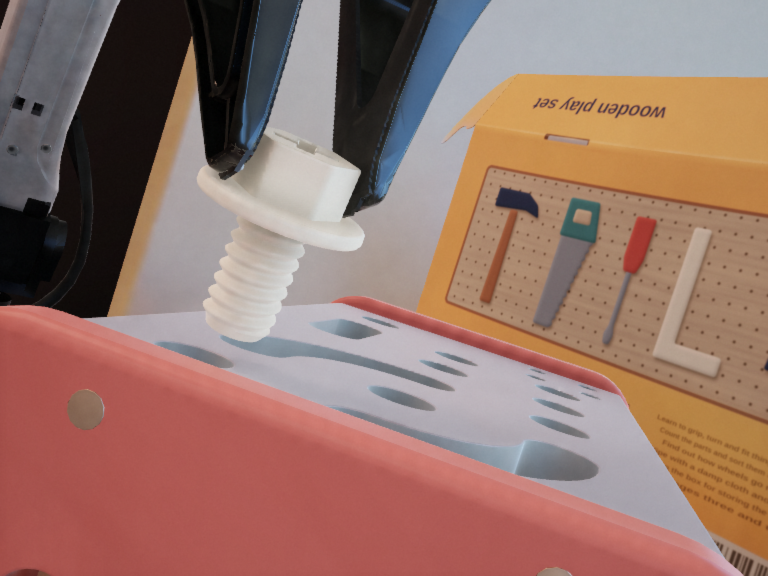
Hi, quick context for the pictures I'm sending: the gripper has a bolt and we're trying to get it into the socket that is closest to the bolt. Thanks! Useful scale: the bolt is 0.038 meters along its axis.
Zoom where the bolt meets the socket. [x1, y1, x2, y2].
[100, 80, 520, 500]
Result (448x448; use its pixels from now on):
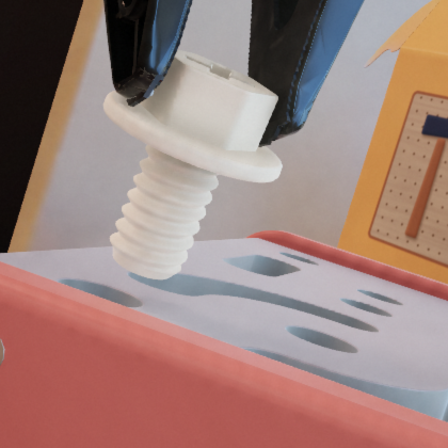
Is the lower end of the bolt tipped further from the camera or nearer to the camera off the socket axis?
Further
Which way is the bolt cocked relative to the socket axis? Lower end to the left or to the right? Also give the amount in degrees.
Left, 4°
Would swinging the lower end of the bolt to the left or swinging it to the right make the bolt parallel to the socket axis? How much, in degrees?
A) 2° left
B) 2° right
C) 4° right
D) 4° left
C
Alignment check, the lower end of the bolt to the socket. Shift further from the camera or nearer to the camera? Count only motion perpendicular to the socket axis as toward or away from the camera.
Nearer
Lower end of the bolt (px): [143, 264]
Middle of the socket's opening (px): [100, 292]
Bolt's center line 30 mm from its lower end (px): [204, 115]
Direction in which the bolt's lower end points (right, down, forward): [-0.40, 0.89, 0.24]
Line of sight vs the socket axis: 78°
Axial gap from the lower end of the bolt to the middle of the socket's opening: 6.5 mm
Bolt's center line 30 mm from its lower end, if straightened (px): [192, 108]
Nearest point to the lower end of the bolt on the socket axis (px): [111, 258]
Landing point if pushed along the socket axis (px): [133, 297]
